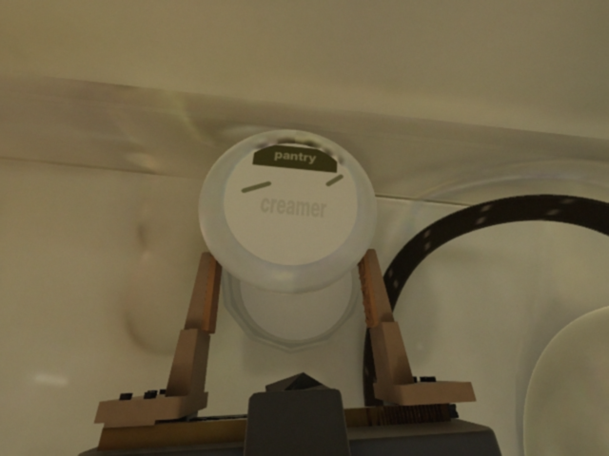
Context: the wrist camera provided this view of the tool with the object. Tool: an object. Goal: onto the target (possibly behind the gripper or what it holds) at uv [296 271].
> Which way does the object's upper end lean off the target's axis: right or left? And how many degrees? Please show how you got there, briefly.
Bottom at (290, 213)
10 mm back along its center line: (290, 206)
If it were straight, that would be at (290, 206)
The difference has a component of 0.1 px right
At about 1.94 px/mm, that's 0.1 / 1.94 = 0.1 mm
Its upper end leans asin(0.1 / 10) = 1° that way, so its bottom points left
Answer: Right, 1 deg
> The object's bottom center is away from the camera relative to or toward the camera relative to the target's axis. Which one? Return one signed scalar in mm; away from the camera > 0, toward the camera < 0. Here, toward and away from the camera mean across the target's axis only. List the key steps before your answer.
Bottom at (290, 213), target at (296, 271)
Gap along the axis ≈ 6.5 mm
Pushed straight on, it lands at (290, 217)
Its miss has a component of 53.2 px away from the camera
Scale that way ≈ 1.74 px/mm
Offset = 53.2 / 1.74 = 30.6 mm
Answer: 30.6
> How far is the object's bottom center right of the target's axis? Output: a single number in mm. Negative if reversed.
-5.7
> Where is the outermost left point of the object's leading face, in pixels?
(208, 206)
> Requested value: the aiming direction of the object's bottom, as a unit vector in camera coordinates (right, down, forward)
[-0.06, 0.30, 0.95]
